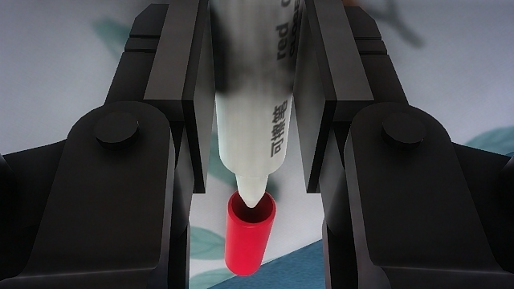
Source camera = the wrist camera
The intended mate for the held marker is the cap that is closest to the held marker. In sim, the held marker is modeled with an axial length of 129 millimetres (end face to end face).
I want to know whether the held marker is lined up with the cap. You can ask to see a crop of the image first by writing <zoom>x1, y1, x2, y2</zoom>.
<zoom>190, 130, 310, 250</zoom>
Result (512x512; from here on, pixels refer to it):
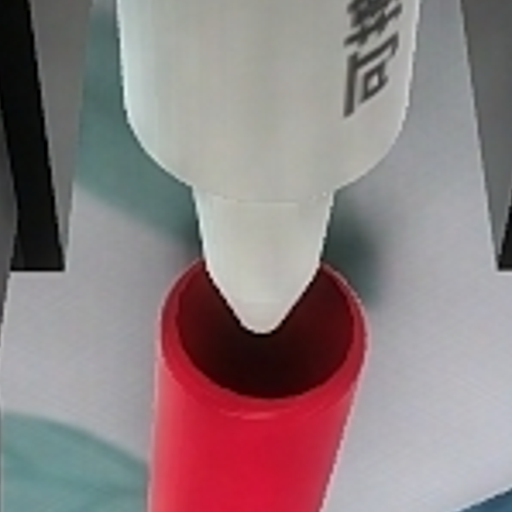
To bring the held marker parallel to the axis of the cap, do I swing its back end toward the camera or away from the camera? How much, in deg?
2 degrees away
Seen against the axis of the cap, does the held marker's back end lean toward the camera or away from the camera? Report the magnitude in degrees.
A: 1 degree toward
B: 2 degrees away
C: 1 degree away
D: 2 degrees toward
D
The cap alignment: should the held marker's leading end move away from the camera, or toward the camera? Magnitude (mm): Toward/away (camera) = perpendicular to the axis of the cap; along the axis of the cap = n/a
0.2 mm away
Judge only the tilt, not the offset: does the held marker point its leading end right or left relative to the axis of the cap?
right
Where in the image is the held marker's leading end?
[260, 316]
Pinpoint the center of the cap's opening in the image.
[265, 321]
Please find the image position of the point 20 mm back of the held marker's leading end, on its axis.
[264, 150]
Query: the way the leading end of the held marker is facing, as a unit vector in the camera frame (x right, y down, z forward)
[-0.02, 0.65, 0.76]
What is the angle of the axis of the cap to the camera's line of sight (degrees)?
34
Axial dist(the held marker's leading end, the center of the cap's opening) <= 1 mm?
yes
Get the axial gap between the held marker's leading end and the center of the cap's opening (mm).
0.7
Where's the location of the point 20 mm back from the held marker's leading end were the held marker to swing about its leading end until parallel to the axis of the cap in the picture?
[289, 145]
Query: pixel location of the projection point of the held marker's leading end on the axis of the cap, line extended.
[266, 315]
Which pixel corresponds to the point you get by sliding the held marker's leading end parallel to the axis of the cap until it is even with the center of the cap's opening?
[260, 322]
